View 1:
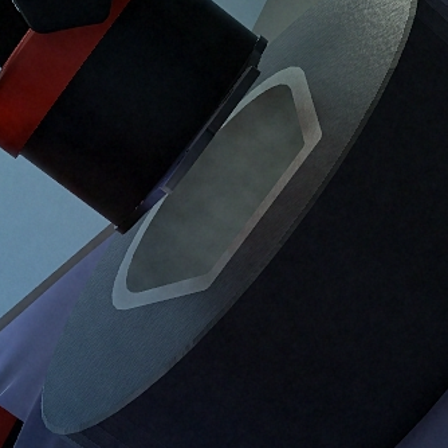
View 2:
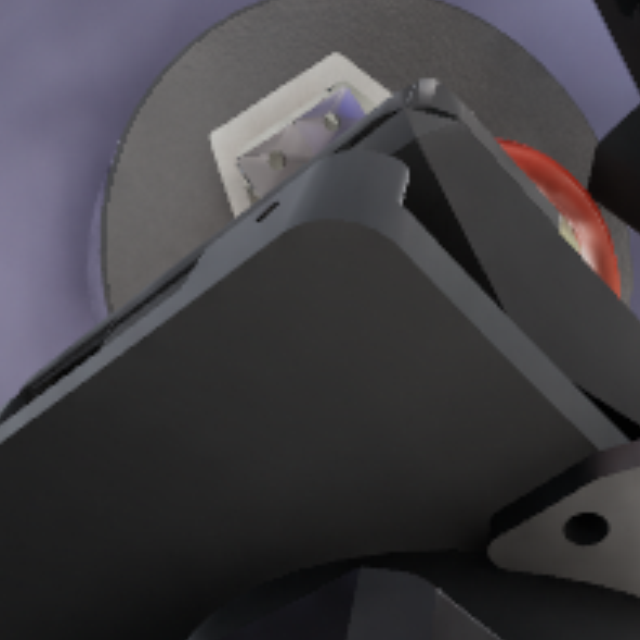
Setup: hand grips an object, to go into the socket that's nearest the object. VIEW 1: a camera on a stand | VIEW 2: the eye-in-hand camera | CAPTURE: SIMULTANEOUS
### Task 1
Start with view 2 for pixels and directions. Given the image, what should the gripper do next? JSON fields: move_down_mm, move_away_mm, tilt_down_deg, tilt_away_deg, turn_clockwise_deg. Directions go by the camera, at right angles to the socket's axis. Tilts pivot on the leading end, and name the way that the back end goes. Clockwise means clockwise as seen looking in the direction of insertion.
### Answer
{"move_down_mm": -1.4, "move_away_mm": 6.4, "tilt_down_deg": -7, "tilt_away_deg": -2, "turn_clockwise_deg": 0}
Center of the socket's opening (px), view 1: [214, 191]
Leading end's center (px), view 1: [197, 136]
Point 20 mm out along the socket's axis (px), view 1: [139, 131]
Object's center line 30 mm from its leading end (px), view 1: [79, 45]
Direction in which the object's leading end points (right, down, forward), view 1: [0.79, 0.59, 0.18]
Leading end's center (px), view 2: [380, 260]
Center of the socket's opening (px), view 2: [388, 249]
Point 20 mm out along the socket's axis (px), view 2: [423, 234]
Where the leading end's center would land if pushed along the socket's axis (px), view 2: [365, 267]
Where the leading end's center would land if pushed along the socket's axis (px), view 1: [233, 166]
